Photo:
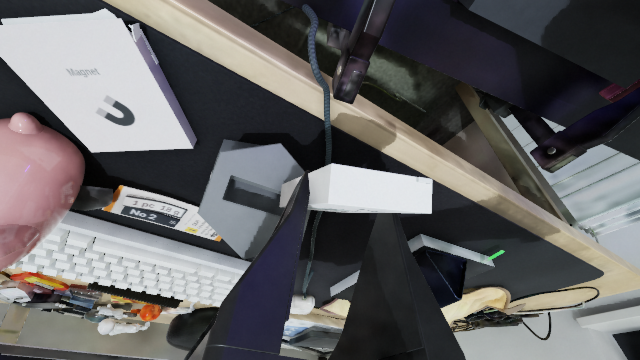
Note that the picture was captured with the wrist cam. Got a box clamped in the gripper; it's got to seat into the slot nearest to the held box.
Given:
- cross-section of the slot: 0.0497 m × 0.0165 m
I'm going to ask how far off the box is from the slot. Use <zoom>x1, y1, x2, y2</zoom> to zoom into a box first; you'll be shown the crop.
<zoom>130, 20, 470, 360</zoom>
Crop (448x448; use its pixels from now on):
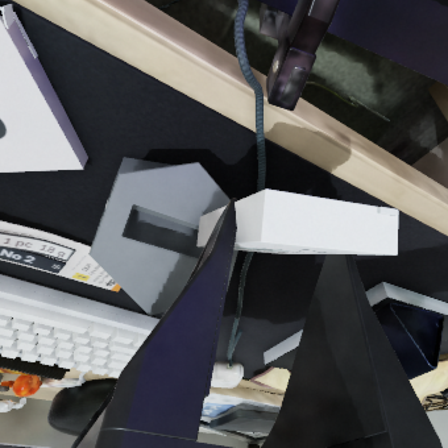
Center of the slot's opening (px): (175, 235)
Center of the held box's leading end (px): (242, 236)
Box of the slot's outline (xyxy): [121, 204, 224, 264]
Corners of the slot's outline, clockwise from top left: (132, 204), (224, 234), (215, 264), (121, 236)
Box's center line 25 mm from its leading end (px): (260, 233)
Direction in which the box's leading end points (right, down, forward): [-0.35, 0.11, 0.93]
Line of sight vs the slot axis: 13°
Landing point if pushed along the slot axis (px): (239, 236)
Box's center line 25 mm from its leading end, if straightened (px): (263, 234)
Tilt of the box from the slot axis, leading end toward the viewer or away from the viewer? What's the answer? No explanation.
Away
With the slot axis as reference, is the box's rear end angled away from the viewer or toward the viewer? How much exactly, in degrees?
4° toward
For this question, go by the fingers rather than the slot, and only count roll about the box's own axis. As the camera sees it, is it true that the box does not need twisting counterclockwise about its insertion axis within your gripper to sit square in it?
Yes
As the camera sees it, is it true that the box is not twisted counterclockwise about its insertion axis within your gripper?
No
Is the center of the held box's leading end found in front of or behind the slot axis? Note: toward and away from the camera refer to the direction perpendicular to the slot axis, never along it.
Behind
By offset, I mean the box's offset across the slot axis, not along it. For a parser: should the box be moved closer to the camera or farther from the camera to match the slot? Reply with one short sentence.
It should be moved closer to the camera.
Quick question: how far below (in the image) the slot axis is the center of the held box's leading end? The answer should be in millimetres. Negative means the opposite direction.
4
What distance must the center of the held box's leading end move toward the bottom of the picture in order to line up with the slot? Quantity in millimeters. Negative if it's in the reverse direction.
-4
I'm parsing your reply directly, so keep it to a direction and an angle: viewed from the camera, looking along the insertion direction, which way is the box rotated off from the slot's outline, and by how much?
counterclockwise 11°
